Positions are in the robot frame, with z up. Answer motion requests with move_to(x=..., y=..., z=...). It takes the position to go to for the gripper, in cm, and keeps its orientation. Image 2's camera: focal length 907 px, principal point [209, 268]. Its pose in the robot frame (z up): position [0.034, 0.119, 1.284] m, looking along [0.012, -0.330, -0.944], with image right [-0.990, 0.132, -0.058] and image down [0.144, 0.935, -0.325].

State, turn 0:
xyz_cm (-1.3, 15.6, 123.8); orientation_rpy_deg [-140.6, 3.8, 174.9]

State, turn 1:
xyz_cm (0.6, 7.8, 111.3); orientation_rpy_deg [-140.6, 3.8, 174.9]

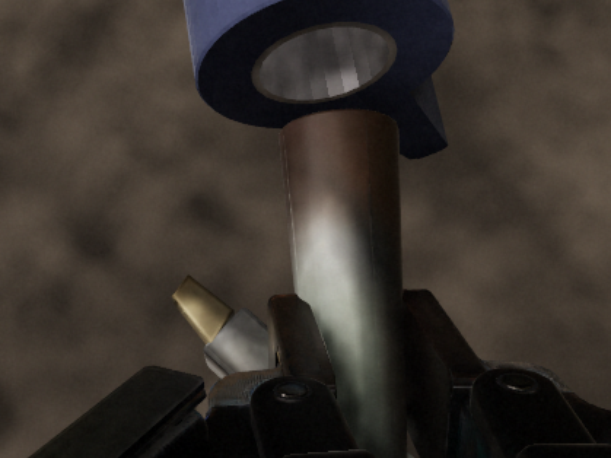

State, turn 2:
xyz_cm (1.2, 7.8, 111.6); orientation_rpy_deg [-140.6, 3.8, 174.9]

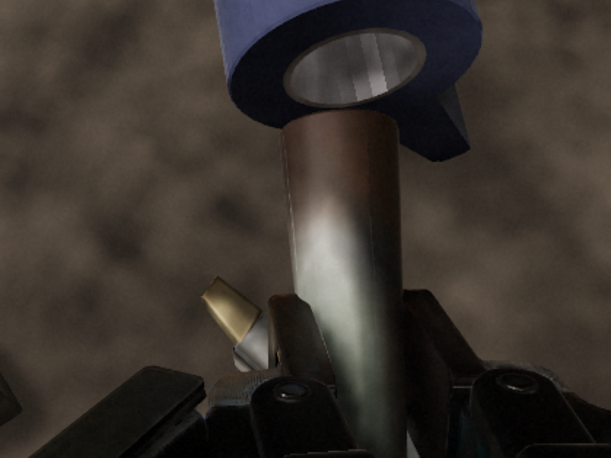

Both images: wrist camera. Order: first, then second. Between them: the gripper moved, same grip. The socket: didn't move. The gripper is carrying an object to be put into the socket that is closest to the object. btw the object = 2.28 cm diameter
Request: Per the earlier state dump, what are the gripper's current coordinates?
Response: (1.2, 7.8, 111.6)
